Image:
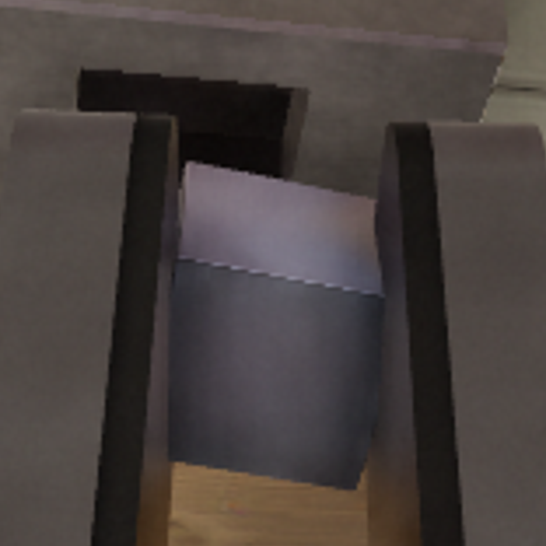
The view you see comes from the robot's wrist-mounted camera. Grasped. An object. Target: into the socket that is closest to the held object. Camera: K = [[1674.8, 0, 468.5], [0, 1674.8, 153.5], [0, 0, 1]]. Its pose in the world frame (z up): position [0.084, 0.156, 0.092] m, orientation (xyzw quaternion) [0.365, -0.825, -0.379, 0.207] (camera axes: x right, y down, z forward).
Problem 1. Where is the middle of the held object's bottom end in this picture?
(269, 272)

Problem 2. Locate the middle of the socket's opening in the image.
(184, 150)

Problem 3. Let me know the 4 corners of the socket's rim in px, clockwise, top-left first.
(73, 67), (311, 88), (282, 224), (66, 208)

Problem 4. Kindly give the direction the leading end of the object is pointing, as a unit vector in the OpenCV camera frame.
[-0.11, -0.41, 0.90]

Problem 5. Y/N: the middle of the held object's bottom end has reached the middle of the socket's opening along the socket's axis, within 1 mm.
No

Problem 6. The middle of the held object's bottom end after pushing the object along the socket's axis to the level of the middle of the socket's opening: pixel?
(270, 165)

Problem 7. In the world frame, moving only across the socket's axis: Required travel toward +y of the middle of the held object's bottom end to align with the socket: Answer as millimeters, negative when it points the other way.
2.4

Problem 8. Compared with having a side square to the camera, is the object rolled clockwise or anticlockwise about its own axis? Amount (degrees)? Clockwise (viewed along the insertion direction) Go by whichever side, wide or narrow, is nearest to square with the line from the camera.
Clockwise, 14 deg

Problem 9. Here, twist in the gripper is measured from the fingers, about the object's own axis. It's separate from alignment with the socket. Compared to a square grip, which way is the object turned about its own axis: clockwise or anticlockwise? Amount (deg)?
Clockwise, 11 deg

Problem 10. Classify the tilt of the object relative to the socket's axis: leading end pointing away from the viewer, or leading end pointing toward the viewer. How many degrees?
Away, 27 deg

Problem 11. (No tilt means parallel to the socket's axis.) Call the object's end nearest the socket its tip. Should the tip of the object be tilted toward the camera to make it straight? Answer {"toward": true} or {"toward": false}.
{"toward": true}

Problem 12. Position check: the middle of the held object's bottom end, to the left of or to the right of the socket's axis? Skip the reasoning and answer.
Right

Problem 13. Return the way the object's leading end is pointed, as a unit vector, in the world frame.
[-0.30, 0.33, -0.89]

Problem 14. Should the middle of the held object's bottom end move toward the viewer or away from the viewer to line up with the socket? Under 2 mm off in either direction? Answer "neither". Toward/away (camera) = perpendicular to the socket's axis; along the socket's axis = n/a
neither

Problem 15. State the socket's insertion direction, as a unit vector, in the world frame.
[0.00, 0.00, -1.00]

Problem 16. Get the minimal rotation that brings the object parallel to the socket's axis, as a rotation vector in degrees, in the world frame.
[-20, -18, 0]

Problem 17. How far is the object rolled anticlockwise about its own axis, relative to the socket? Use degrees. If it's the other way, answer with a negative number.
-6

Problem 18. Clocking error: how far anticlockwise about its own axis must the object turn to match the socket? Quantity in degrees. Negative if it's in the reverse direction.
6
